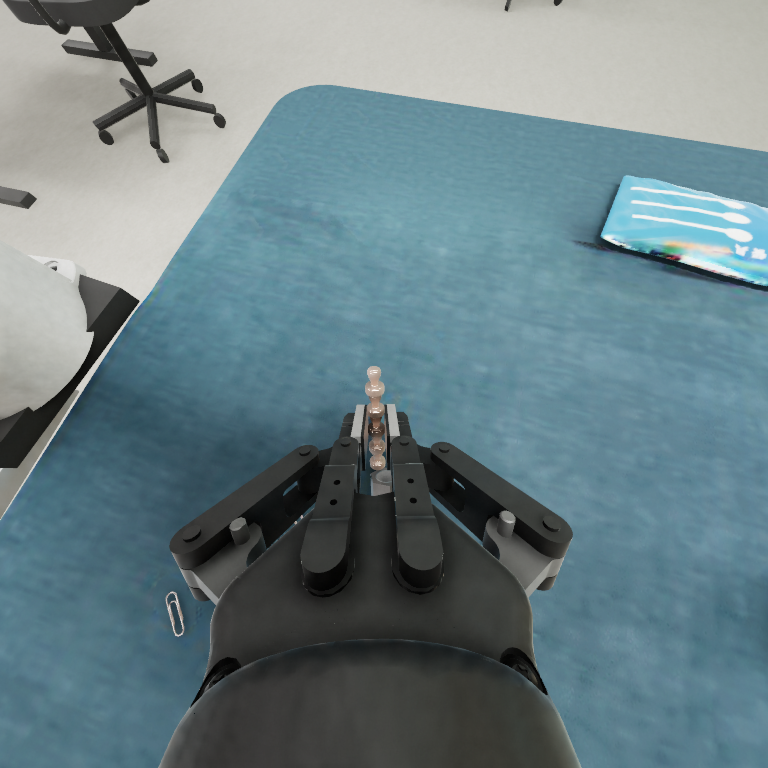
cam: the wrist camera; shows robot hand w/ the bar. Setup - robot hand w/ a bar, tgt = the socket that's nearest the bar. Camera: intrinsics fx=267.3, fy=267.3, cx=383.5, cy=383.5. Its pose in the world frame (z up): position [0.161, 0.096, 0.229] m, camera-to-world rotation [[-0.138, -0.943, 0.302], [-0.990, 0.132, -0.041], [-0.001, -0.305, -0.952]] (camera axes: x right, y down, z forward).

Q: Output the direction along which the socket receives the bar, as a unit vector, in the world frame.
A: [-0.84, 0.10, -0.53]
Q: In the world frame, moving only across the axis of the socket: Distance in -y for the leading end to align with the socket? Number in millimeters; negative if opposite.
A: +6
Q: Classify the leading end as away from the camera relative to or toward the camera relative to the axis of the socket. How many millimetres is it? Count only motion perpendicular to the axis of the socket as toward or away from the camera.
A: away, 5 mm
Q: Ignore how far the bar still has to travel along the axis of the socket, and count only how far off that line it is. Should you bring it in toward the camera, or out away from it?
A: In toward the camera
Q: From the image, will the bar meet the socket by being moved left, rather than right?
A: No
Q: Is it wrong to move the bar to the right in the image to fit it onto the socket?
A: No
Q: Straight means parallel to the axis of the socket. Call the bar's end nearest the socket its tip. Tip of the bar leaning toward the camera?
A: No
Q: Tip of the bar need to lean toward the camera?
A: Yes
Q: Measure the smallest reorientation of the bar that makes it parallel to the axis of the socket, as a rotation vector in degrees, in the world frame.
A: [2, 20, 0]
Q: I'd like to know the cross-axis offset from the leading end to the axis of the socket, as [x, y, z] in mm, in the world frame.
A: [-3.3, -5.6, 4.2]
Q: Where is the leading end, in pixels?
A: (377, 464)
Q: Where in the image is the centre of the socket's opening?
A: (386, 476)
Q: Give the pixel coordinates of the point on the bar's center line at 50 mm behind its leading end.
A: (375, 410)
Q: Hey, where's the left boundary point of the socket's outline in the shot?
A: (376, 476)
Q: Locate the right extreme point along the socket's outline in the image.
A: (396, 475)
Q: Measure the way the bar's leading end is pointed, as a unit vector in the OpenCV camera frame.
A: [0.01, 0.82, 0.57]
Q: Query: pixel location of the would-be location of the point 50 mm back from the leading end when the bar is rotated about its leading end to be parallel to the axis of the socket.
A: (375, 397)
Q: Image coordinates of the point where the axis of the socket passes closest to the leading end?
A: (386, 467)
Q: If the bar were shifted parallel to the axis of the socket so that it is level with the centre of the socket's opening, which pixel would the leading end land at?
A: (377, 472)
